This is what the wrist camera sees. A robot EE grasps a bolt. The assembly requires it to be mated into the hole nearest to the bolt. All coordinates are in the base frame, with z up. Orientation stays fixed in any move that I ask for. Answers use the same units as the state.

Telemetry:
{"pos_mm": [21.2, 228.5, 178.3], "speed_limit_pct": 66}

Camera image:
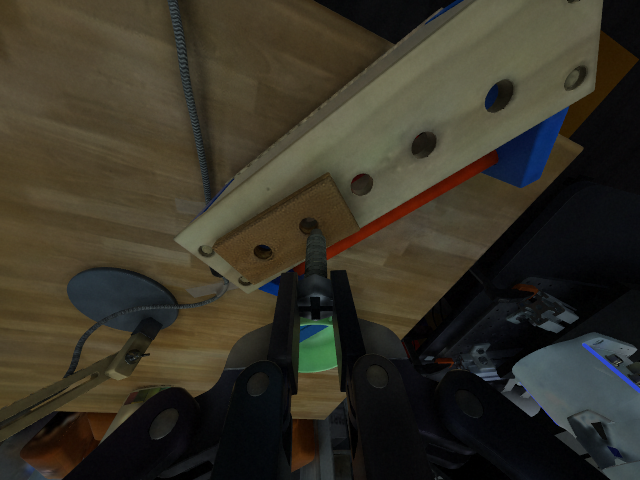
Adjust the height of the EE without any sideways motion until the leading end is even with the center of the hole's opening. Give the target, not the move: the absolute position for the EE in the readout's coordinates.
[21.2, 228.5, 170.4]
